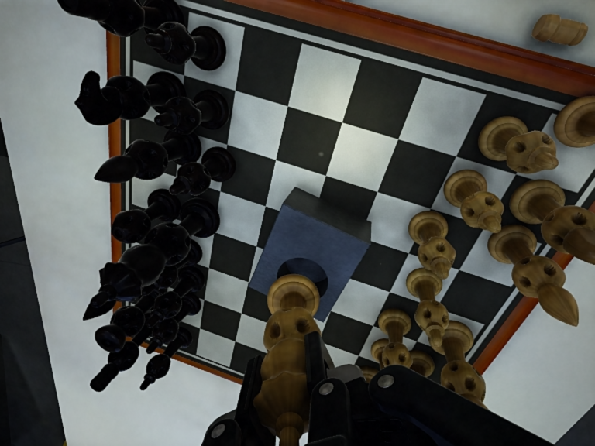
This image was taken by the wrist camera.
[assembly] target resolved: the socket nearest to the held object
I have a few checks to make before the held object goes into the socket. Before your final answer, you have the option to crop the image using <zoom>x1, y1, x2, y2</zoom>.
<zoom>70, 126, 390, 446</zoom>
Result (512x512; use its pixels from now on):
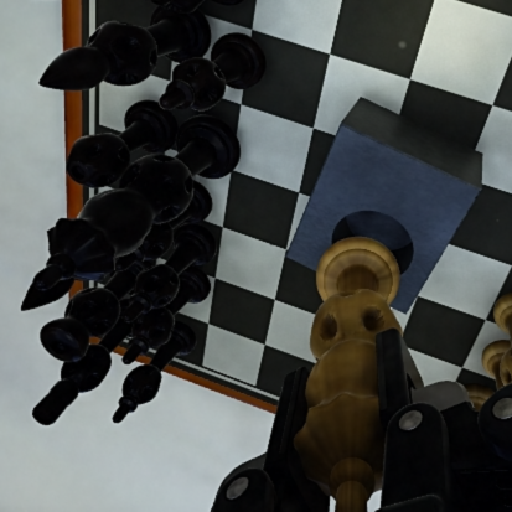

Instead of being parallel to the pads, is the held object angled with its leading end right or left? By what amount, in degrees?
0°

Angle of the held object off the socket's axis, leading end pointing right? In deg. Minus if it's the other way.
-8

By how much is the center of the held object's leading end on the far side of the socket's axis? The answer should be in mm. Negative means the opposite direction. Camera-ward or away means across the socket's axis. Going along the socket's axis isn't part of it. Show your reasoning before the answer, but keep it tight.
Leading end at (358, 274), socket at (371, 247)
Gap along the axis ≈ 20.0 mm
Pushed straight in, it lands at (368, 248)
Its miss has a component of 2.5 px away from the camera
Scale that way ≈ 1.79 px/mm
Offset = 2.5 / 1.79 = 1.4 mm
=> 1.4

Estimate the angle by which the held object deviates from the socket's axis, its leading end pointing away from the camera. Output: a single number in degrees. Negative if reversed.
16

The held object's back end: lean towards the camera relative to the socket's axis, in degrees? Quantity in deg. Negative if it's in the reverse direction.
16
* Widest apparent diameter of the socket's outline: 84 px
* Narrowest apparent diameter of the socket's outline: 68 px
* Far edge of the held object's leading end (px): (346, 310)
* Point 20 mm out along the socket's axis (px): (362, 273)
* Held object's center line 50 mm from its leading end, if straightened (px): (324, 363)
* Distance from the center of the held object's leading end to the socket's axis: 2.0 mm
